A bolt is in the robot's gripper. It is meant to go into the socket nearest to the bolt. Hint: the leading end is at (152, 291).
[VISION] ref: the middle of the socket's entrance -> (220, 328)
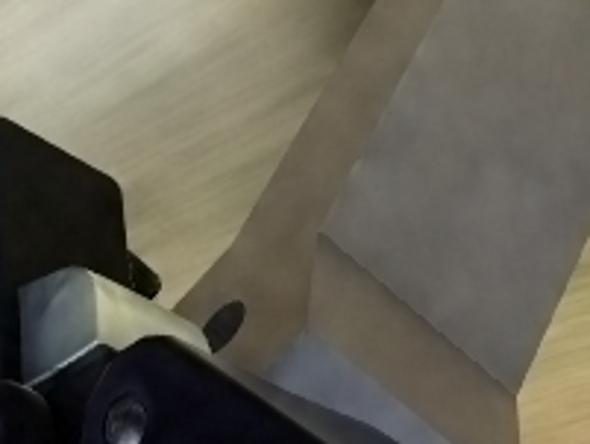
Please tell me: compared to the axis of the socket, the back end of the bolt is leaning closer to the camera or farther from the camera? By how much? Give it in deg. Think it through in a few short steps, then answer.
Leading end at (152, 291)
10 mm back along its center line: (99, 244)
If it were straight, that would be at (95, 246)
The difference has a component of 0.8 px closer to the camera
At about 2.45 px/mm, that's 0.8 / 2.45 = 0.3 mm
Its back end leans asin(0.3 / 10) = 2° that way, so its leading end points farther from the camera
=> closer, 2 degrees
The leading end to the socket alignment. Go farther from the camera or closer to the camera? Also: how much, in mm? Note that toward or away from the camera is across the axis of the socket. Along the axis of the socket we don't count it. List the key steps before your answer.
Leading end at (152, 291), socket at (220, 328)
Gap along the axis ≈ 13.1 mm
Pushed straight in, it lands at (225, 348)
Its miss has a component of 16.1 px closer to the camera
Scale that way ≈ 3.33 px/mm
Offset = 16.1 / 3.33 = 4.8 mm
=> farther, 4.8 mm
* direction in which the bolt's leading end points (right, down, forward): [0.73, 0.63, 0.26]
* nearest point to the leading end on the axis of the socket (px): (150, 272)
